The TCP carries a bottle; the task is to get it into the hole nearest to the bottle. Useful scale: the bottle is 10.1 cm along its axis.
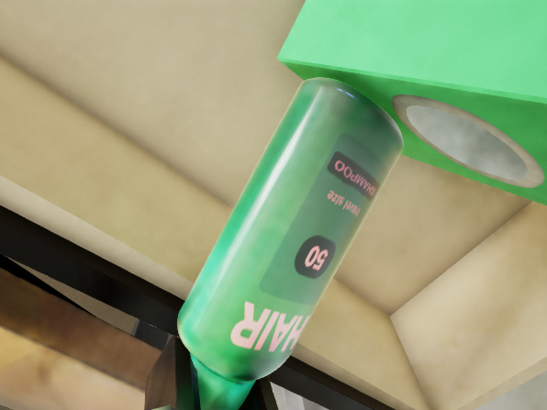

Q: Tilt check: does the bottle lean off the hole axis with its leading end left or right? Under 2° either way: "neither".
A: neither

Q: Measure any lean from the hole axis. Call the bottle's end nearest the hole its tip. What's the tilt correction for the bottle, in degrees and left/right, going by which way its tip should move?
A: 2° right

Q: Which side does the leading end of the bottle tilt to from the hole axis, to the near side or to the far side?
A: far side

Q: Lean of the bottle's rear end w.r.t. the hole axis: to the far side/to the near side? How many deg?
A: near side, 5°

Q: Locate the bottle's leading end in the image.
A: (358, 110)

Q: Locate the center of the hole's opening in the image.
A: (466, 146)

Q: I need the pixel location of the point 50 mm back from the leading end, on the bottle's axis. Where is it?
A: (277, 259)

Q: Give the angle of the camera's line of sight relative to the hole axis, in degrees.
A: 76°

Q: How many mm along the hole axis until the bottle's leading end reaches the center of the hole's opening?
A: 3 mm

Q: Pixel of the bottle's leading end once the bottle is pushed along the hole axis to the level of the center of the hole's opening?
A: (364, 99)
